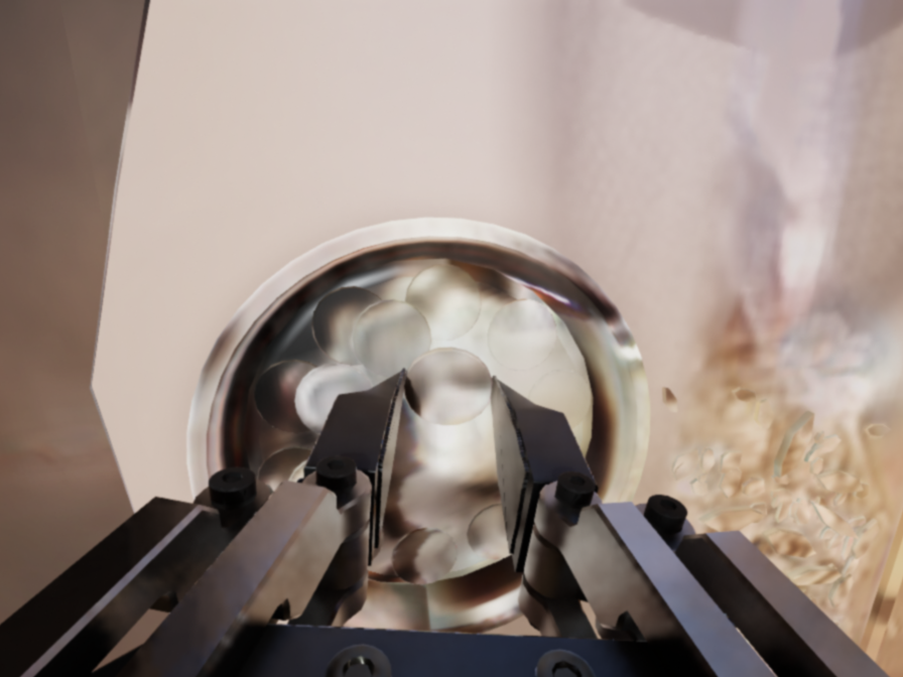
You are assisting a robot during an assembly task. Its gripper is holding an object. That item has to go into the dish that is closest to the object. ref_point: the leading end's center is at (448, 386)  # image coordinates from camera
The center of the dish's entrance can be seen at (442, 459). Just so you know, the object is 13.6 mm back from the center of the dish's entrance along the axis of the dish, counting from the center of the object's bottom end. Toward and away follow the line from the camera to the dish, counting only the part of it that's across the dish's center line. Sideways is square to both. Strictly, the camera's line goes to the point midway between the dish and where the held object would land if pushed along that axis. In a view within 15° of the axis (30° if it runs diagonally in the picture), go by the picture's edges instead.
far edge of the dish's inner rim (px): (511, 609)
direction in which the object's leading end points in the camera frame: [-0.05, -0.52, 0.85]
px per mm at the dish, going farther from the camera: 2.8

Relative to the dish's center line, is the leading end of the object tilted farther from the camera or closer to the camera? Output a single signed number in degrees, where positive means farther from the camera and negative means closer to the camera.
-9

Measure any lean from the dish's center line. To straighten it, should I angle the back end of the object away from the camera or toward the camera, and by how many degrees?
Toward the camera, 9 degrees

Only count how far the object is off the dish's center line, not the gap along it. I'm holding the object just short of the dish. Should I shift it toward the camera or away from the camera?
I should shift it away from the camera.

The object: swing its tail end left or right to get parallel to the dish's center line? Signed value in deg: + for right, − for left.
14

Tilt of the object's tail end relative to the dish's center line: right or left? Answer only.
left
